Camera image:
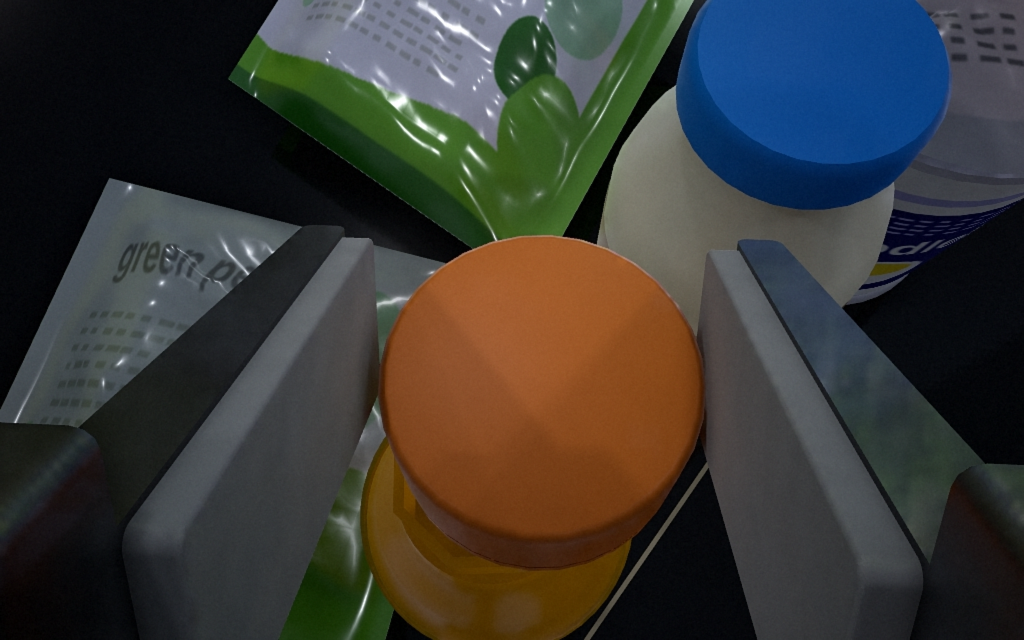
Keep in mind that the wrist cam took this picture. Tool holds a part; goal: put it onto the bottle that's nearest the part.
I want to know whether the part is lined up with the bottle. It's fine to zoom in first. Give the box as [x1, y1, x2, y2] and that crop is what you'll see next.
[280, 70, 850, 640]
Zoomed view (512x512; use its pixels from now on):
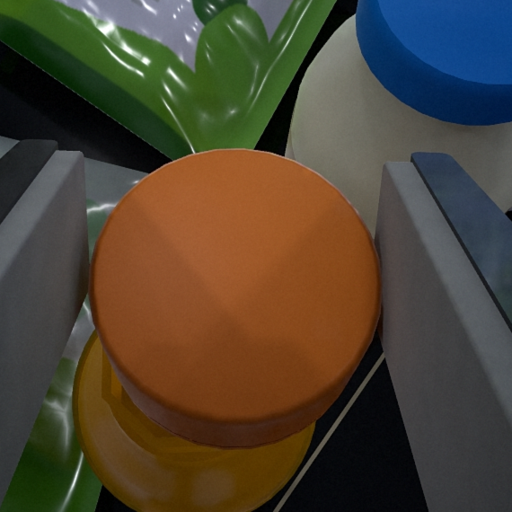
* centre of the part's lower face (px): [232, 320]
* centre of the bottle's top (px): [186, 359]
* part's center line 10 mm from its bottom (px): [233, 295]
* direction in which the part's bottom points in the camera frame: [0.02, 0.40, 0.92]
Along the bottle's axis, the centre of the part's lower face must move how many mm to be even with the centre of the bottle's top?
Unclear when looking along the axis: probably 13 to 26 mm. A side view would help.
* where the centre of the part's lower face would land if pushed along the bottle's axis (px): [230, 345]
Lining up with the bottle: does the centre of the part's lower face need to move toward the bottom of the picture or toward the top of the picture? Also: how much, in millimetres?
2.0 mm down
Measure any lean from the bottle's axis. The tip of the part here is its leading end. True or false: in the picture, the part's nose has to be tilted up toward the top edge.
True
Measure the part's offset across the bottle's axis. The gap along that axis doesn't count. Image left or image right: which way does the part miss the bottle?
Image right
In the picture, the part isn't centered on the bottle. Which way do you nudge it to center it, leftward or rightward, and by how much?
Leftward, 6.6 mm
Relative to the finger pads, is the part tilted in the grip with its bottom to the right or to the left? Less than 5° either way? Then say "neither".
neither
